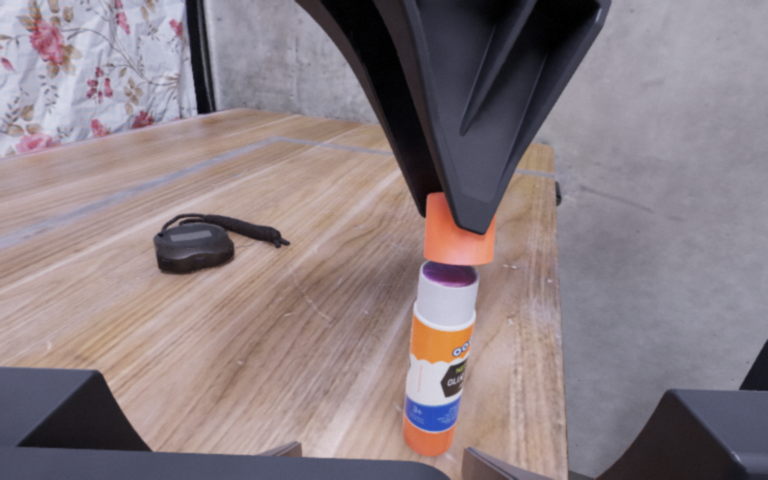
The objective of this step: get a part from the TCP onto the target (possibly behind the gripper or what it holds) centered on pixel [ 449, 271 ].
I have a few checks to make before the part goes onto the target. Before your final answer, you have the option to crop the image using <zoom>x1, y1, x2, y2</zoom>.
<zoom>390, 170, 540, 320</zoom>
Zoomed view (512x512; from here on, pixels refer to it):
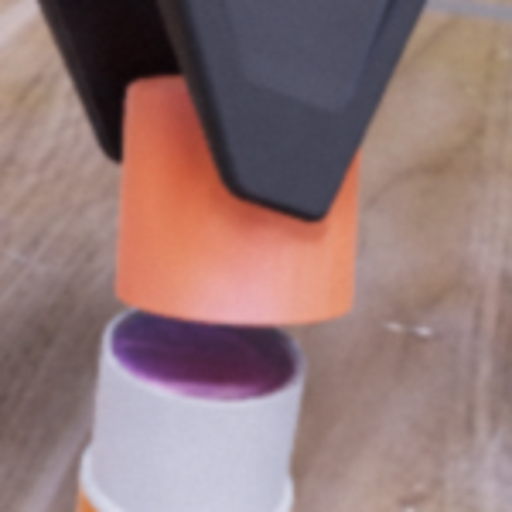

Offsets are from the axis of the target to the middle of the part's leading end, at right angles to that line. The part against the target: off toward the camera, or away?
toward the camera

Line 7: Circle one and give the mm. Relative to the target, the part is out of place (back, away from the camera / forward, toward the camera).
Forward, toward the camera, 3 mm

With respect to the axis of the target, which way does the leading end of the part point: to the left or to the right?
right

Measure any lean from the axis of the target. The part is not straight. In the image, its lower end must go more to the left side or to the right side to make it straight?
left

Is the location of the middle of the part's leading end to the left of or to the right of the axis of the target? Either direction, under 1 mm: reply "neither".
right

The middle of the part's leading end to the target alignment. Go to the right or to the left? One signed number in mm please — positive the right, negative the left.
-2

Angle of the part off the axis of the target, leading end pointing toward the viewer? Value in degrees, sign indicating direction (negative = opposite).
+15
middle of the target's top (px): (203, 348)
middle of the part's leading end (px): (232, 297)
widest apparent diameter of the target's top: 207 px
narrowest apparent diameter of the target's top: 102 px
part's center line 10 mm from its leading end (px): (236, 212)
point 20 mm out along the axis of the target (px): (224, 197)
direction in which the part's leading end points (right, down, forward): [-0.02, 0.98, 0.18]
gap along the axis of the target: 9 mm
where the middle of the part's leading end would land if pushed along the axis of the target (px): (222, 364)
